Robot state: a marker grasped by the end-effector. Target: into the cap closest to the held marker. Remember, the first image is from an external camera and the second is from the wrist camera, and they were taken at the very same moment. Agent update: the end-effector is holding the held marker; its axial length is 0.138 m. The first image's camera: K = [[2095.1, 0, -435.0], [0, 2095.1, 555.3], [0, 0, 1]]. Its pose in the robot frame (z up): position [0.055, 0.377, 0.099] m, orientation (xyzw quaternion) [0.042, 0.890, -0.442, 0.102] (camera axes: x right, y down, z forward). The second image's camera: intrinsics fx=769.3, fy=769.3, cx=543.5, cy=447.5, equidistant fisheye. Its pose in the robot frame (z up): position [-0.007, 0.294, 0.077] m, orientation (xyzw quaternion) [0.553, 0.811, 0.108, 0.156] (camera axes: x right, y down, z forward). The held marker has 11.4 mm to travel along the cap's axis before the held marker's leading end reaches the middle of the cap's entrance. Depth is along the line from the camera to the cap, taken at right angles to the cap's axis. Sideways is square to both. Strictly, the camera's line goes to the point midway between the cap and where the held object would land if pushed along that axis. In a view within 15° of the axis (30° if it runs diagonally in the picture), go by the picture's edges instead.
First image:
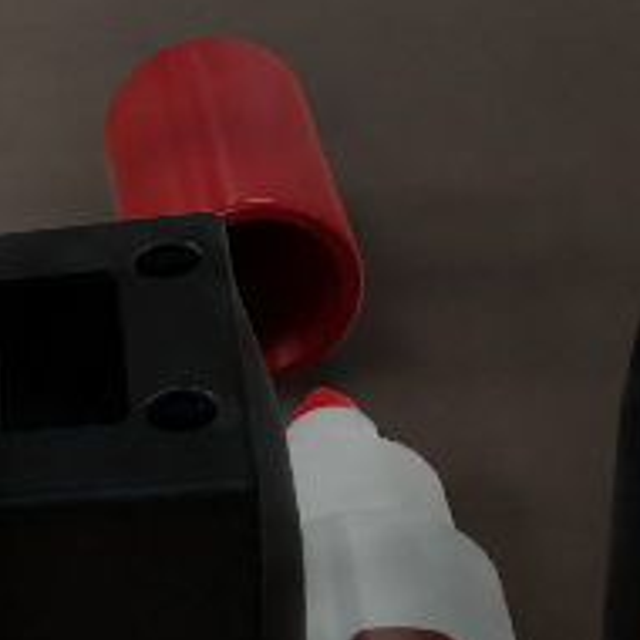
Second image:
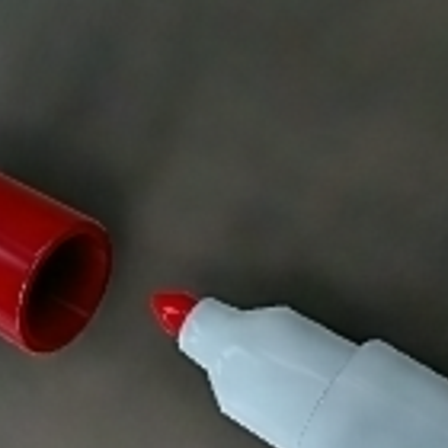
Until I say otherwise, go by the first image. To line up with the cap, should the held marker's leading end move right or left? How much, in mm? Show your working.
Leading end at (321, 396), cap at (249, 299)
Gap along the axis ≈ 11.4 mm
Pushed straight in, it lands at (296, 313)
Its miss has a component of 41.2 px right
Scale that way ≈ 13.93 px/mm
Offset = 41.2 / 13.93 = 3.0 mm
So: Left, 3.0 mm
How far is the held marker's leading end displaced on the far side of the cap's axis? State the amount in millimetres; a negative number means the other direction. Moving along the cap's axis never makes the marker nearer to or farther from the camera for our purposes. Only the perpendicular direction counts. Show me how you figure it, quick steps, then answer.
The first image: leading end at (321, 396), cap at (249, 299)
The second image: leading end at (156, 298), cap at (67, 289)
Let g be the gap along the axis, d the offset away from the first image's camera, and s the offset to the right in the first image
s ≈ 3.0 mm
In the first image it looks 8.1 mm out along the axis: 0.54 g + 0.84 d - 0.01 s = 8.1
In the second image it looks 9.3 mm out along the axis: 0.82 g + 0.44 d - 0.36 s = 9.3
Solving: g = 11.4 mm, d = 2.4 mm
So: 2.4
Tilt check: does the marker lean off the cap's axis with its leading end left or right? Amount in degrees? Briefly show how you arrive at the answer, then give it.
Leading end at (321, 396)
20 mm back along its center line: (352, 568)
If it were straight, that would be at (373, 570)
The difference has a component of 19.5 px left
At about 16.46 px/mm, that's 19.5 / 16.46 = 1.2 mm
Its tail end leans asin(1.2 / 20) = 3° that way, so its leading end points right
So: Right, 3°
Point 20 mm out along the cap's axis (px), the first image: (290, 452)
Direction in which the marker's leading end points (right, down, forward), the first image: [0.18, -0.61, 0.77]
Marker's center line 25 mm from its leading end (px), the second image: (342, 412)
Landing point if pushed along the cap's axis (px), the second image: (83, 260)
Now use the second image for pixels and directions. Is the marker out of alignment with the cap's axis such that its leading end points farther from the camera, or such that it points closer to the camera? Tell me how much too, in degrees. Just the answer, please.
Closer, 1°
